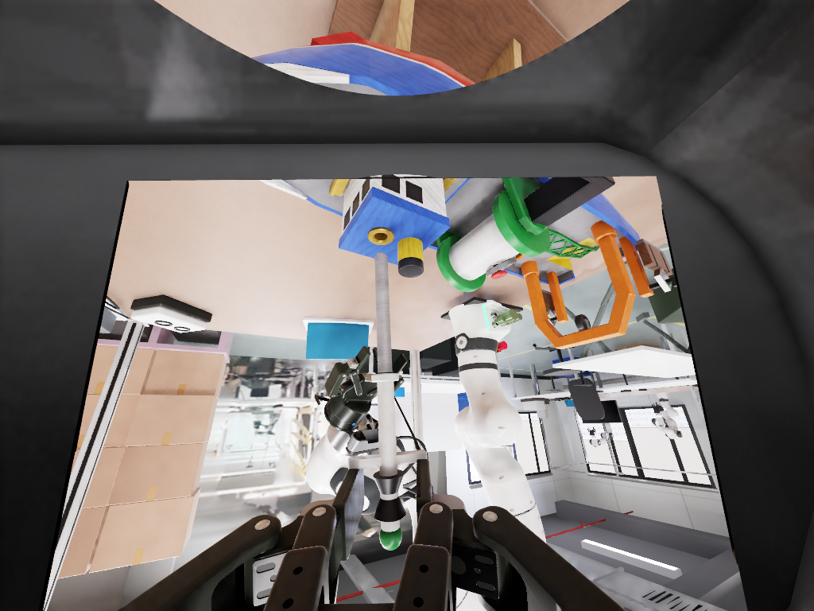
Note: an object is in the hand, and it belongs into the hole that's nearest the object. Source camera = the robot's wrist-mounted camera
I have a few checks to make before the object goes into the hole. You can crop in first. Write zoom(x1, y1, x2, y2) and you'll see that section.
zoom(330, 230, 430, 330)
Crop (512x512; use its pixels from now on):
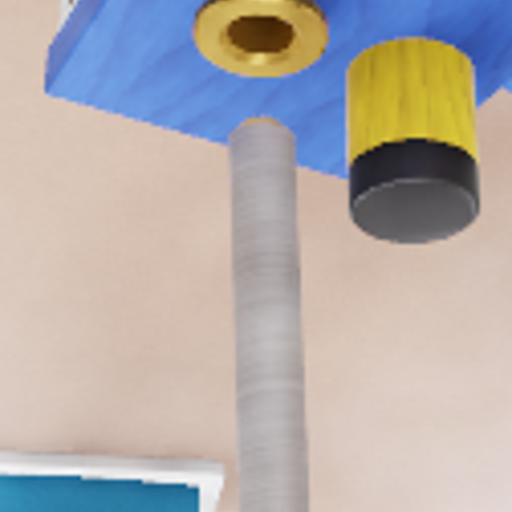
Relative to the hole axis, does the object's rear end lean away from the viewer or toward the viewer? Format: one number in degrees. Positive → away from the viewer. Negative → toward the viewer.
7
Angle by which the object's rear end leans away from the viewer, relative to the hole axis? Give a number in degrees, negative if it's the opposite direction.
7
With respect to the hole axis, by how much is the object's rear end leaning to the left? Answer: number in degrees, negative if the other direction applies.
-2
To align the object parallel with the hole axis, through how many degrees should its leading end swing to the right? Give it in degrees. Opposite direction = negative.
2
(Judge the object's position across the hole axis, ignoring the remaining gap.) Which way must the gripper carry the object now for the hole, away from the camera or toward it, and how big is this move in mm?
Away from the camera, 1.5 mm.
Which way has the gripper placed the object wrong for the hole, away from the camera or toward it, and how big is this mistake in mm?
Toward the camera, 1.5 mm.
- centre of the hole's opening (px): (260, 40)
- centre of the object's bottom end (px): (261, 124)
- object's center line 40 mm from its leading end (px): (272, 446)
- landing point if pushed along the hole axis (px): (261, 33)
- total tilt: 7°
